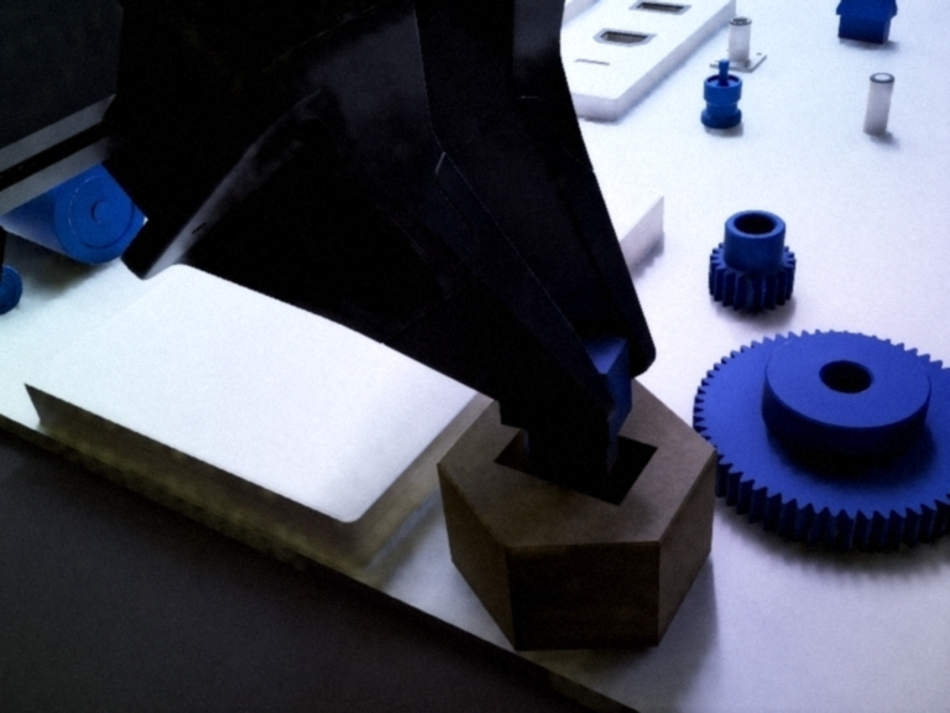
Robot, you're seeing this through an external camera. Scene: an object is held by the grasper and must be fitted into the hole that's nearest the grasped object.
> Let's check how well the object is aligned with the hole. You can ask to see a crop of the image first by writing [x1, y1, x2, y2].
[430, 320, 770, 660]
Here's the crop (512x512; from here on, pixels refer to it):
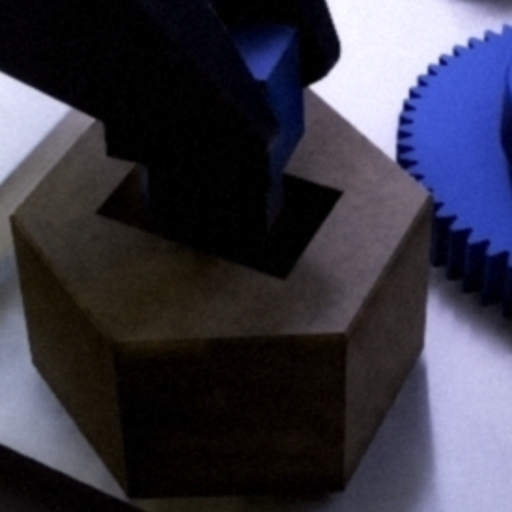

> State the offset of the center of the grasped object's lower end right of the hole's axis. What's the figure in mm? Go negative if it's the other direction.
-1.1

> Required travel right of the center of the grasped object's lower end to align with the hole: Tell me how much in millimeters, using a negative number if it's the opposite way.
1.1

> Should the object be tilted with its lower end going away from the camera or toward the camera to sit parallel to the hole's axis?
away

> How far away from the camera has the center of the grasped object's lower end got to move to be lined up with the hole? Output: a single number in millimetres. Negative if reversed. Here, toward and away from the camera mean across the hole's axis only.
1.9

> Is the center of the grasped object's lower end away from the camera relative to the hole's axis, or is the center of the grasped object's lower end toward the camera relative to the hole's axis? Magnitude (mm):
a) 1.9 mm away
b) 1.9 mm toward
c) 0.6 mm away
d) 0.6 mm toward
b

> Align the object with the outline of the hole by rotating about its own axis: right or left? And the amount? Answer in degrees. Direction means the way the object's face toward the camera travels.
left, 5.7 deg

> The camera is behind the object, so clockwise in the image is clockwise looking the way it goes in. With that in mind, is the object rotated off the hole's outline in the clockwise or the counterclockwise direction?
It's rotated off in the counterclockwise direction.
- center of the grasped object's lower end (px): (210, 209)
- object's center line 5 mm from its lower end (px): (208, 177)
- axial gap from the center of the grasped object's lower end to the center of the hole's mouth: 0.7 mm
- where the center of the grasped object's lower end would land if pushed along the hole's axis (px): (210, 213)
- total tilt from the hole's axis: 2.6 deg
